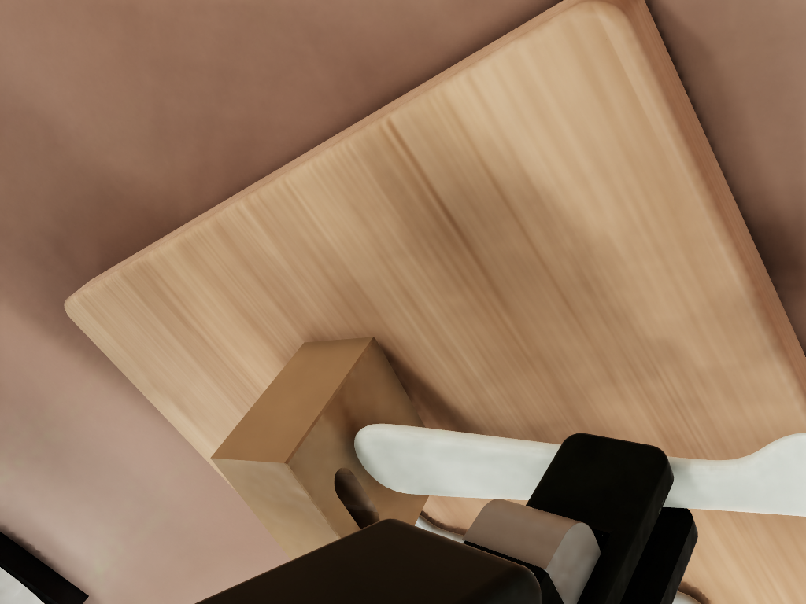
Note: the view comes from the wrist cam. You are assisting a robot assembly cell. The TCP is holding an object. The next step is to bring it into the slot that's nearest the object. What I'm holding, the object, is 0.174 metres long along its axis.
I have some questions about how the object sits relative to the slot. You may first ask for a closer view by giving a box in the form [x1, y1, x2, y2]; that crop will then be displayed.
[300, 244, 660, 604]
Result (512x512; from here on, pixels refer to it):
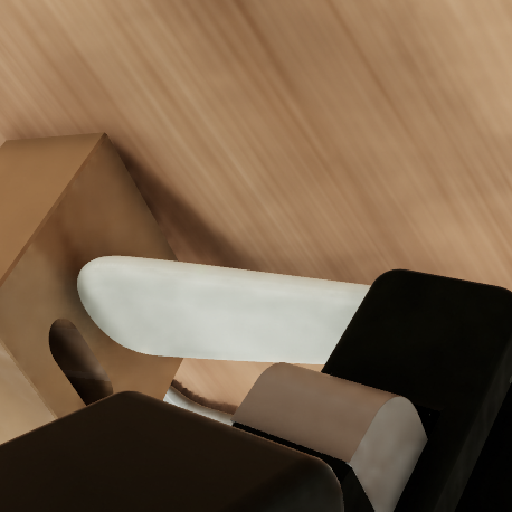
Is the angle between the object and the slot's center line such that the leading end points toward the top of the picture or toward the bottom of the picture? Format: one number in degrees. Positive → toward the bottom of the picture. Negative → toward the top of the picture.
-1
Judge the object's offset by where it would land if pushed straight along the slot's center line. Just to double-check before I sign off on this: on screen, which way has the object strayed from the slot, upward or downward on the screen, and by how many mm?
Upward, 12 mm
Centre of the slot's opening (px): (82, 368)
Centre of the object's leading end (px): (88, 302)
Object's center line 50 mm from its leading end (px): (322, 323)
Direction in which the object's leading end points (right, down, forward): [-0.79, 0.08, 0.60]
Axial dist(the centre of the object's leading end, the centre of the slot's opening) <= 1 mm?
Yes
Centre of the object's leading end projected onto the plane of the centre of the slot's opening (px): (86, 302)
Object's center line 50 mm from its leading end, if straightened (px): (326, 315)
